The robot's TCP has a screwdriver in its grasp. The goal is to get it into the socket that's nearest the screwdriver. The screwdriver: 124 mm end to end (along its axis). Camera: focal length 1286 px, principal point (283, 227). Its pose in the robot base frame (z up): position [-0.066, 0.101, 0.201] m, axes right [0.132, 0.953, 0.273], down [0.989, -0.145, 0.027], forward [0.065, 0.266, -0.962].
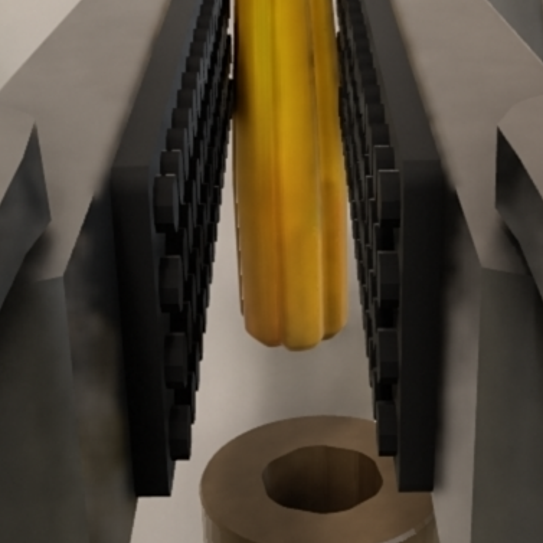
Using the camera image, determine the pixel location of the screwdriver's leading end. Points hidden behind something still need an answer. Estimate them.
(294, 328)

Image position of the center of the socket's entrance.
(322, 478)

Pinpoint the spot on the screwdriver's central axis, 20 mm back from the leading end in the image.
(289, 181)

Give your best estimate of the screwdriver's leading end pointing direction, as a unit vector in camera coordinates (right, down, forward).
[0.03, 0.85, 0.53]

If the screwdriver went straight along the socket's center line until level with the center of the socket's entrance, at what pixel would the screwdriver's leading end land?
(299, 479)

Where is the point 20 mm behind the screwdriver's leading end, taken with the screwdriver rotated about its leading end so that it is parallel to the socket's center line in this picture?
(289, 168)

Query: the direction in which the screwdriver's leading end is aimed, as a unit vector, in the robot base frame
[0.88, 0.05, -0.48]

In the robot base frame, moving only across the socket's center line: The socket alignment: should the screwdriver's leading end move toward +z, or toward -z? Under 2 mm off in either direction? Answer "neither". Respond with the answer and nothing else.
neither

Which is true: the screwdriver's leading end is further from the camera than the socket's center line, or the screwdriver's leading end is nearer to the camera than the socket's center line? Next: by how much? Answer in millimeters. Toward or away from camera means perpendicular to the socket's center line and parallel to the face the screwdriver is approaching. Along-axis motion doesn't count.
Nearer, 0.2 mm

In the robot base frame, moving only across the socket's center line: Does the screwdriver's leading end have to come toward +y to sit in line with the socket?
Yes

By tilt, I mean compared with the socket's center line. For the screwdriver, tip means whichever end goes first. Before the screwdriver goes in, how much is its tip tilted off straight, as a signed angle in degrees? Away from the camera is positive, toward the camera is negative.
+10°

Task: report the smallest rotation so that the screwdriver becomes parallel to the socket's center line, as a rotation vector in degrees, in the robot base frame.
[-1, -9, -3]

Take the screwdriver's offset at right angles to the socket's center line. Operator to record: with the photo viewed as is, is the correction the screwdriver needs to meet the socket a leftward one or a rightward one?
Rightward

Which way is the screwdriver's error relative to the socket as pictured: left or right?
Left
